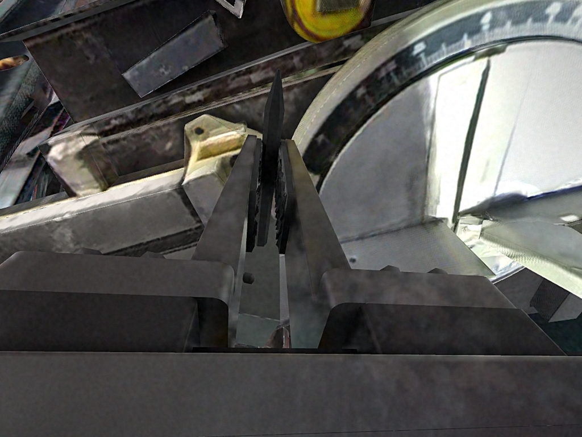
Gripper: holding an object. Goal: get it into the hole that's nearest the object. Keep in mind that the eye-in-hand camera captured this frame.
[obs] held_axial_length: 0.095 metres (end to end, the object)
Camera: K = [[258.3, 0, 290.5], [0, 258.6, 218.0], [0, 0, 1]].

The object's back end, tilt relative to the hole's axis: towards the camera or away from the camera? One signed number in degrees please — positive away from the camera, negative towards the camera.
-11
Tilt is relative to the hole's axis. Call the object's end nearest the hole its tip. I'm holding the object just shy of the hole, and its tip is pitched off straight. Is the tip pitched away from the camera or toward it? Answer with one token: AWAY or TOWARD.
AWAY
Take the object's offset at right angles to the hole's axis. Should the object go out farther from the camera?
No
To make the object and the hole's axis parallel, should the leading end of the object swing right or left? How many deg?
12° left
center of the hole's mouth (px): [248, 278]
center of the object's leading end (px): [260, 242]
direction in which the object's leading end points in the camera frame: [-0.15, 0.70, 0.69]
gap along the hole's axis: 31.4 mm
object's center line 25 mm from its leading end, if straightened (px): [275, 211]
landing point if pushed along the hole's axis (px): [245, 274]
